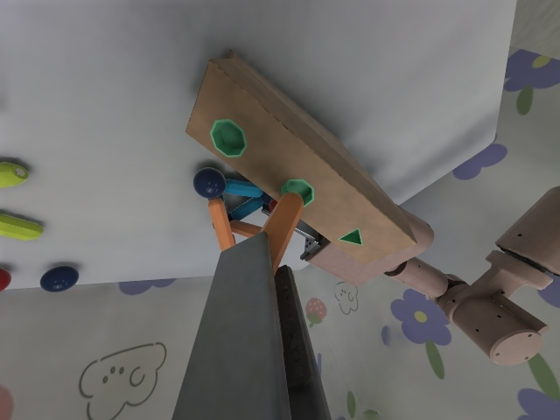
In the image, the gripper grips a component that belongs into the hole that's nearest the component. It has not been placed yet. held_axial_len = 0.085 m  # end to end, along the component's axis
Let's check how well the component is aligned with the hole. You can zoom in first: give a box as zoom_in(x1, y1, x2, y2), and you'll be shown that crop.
zoom_in(250, 170, 350, 270)
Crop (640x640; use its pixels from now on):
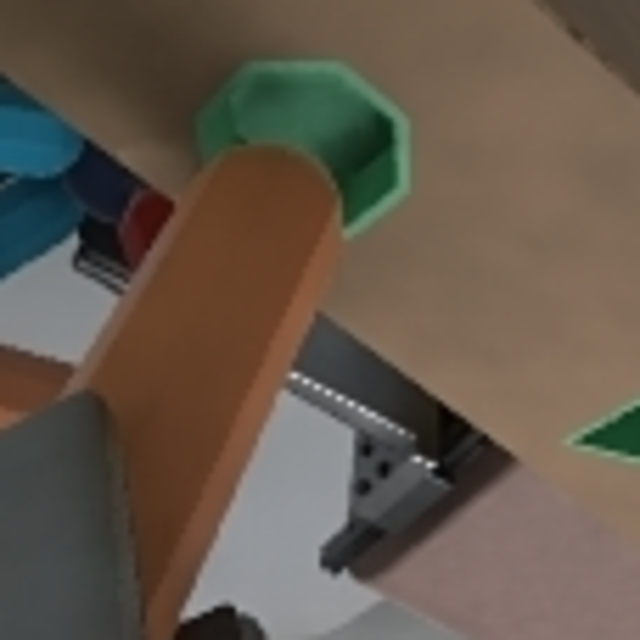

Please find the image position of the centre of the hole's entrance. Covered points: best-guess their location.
(302, 153)

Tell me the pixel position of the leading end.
(285, 179)

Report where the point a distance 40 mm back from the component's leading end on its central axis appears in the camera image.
(151, 435)

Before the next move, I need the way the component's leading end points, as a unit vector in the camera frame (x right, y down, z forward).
[0.36, -0.64, 0.68]

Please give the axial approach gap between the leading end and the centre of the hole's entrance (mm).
2.7 mm

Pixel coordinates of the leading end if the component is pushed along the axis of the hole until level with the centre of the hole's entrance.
(289, 166)

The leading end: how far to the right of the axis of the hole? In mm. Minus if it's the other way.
-1.0

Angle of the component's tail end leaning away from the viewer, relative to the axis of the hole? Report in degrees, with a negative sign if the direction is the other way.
4.9

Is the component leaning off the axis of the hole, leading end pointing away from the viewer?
No

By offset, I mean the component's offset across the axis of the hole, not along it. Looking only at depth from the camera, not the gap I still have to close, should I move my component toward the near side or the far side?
Toward the near side.

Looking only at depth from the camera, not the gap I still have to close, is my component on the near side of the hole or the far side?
It's on the far side.

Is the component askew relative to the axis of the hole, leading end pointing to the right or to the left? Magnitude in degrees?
Right, 7.6°

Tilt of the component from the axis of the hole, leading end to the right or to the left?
Right
